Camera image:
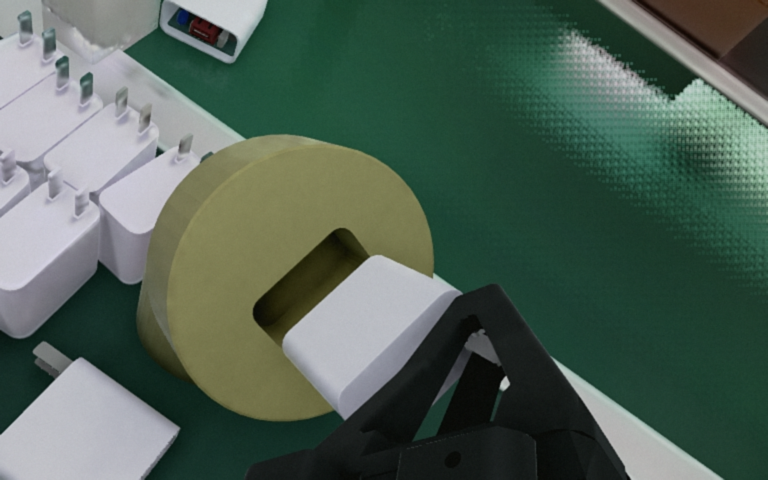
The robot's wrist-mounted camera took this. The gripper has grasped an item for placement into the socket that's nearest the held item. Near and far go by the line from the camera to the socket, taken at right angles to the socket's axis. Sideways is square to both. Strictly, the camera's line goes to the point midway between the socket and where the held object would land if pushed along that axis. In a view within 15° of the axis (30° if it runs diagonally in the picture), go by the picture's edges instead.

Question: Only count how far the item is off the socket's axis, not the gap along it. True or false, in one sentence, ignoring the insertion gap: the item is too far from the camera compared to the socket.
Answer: True, it is too far from the camera.
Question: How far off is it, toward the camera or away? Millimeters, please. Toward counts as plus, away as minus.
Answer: -2.9 mm
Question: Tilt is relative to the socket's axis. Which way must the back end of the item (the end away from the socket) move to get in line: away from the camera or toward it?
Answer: Away from the camera
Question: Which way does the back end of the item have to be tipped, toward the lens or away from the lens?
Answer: Away from the lens
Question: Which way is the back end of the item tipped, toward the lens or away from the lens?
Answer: Toward the lens
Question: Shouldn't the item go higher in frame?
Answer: Yes
